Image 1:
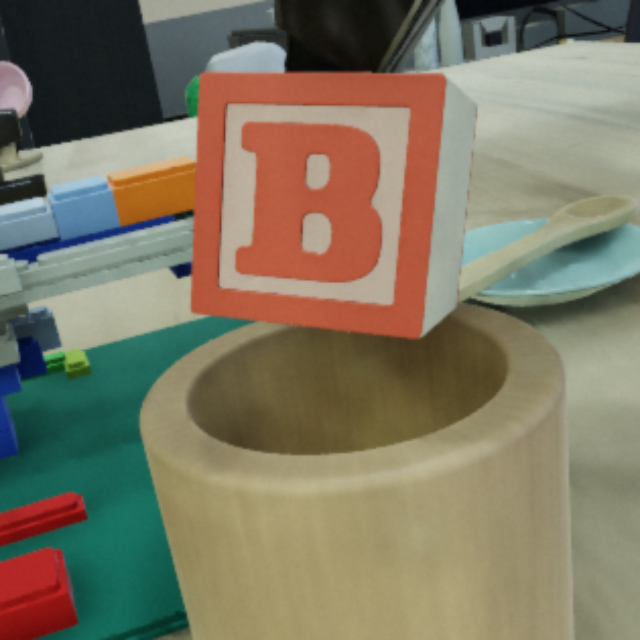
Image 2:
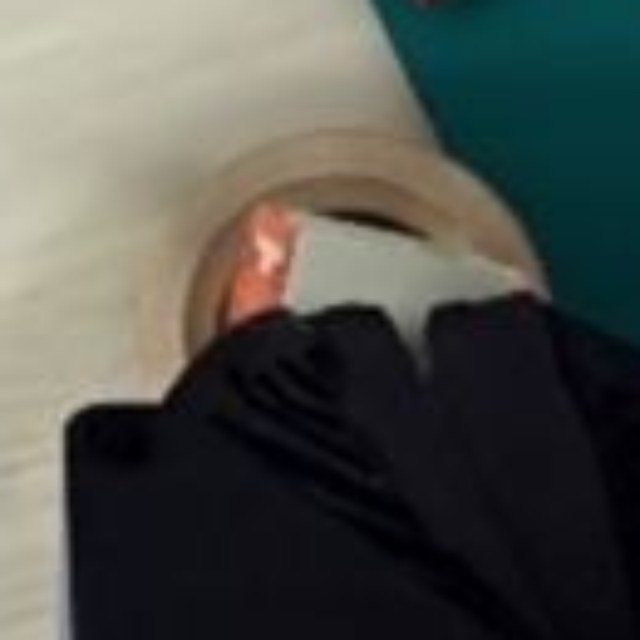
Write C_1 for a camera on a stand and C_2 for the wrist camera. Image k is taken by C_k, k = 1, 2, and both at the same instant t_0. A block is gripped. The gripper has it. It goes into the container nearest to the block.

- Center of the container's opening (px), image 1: [342, 371]
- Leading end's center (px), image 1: [333, 310]
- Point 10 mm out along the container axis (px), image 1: [332, 304]
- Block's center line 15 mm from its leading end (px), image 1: [341, 198]
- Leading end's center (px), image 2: [338, 328]
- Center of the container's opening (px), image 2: [340, 330]
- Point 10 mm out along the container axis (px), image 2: [338, 328]
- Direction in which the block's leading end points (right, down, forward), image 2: [-0.01, -0.09, 1.00]
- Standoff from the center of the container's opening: 9.1 mm
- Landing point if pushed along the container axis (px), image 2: [339, 330]
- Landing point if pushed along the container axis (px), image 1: [342, 371]
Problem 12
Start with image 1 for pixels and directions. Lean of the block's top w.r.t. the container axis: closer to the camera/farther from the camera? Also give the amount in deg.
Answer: 12° farther
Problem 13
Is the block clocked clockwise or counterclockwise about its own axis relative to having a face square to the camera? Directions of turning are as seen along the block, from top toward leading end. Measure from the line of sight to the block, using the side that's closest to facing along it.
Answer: Clockwise
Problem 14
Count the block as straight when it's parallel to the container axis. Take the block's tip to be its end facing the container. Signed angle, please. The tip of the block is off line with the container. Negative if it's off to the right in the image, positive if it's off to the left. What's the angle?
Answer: 12°
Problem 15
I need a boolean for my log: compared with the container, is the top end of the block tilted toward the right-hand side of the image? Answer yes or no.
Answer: yes
